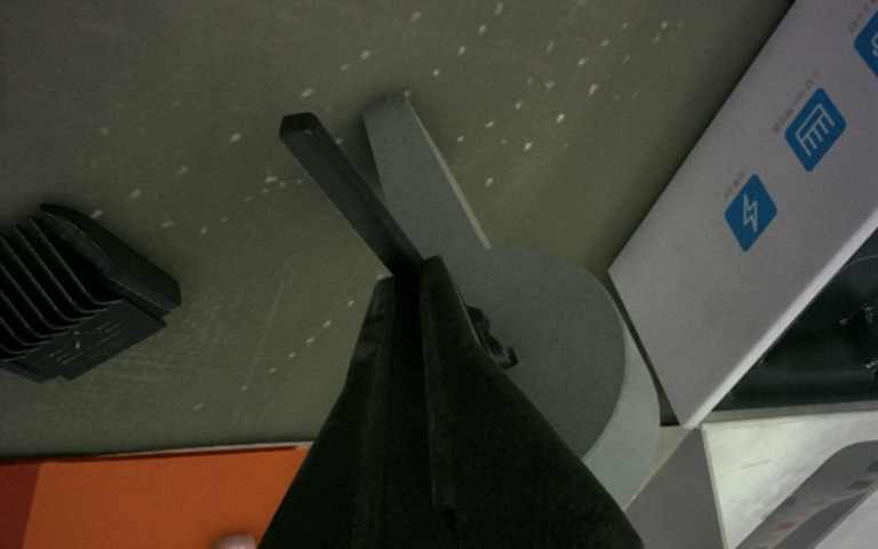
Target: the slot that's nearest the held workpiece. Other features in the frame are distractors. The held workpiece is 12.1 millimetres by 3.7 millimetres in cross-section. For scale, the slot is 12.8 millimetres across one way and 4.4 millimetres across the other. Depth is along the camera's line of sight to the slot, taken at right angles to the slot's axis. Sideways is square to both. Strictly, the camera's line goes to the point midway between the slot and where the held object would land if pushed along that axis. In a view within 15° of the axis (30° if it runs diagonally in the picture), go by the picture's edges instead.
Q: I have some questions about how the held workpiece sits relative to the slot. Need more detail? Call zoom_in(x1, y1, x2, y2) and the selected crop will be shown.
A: zoom_in(440, 290, 560, 410)
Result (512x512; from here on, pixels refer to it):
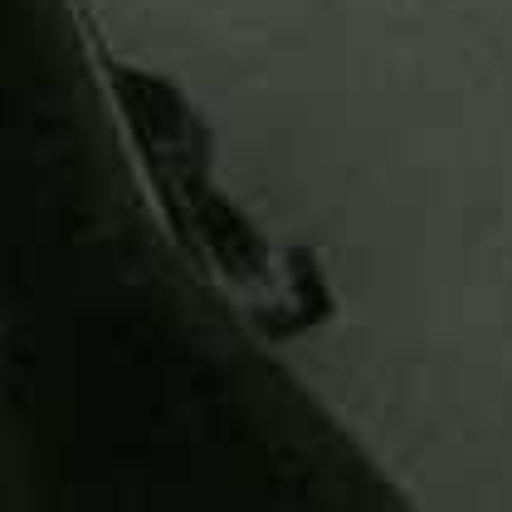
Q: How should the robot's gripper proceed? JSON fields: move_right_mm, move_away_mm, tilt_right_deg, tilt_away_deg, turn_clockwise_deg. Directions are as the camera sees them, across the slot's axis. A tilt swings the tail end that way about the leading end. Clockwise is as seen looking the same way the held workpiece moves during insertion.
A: {"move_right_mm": -0.3, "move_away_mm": 0.0, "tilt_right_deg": 0, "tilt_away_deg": 0, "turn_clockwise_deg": -24}
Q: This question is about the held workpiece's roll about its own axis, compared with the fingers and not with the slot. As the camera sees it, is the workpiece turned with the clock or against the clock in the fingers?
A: with
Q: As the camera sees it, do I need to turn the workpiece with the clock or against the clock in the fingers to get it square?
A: against
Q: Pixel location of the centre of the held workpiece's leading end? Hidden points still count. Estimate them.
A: (184, 306)
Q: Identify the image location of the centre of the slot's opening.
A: (199, 336)
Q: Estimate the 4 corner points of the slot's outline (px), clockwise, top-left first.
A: (63, 357), (305, 238), (337, 314), (92, 434)
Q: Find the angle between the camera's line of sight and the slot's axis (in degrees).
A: 31°
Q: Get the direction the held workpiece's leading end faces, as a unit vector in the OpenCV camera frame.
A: [0.36, 0.48, 0.80]
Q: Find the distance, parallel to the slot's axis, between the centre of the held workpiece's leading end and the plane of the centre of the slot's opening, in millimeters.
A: 3 mm
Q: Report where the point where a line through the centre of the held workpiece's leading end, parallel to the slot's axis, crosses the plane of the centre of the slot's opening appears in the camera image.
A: (203, 331)
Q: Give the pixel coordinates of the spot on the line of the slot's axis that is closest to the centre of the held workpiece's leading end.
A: (179, 310)
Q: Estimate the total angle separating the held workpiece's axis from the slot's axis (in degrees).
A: 0°
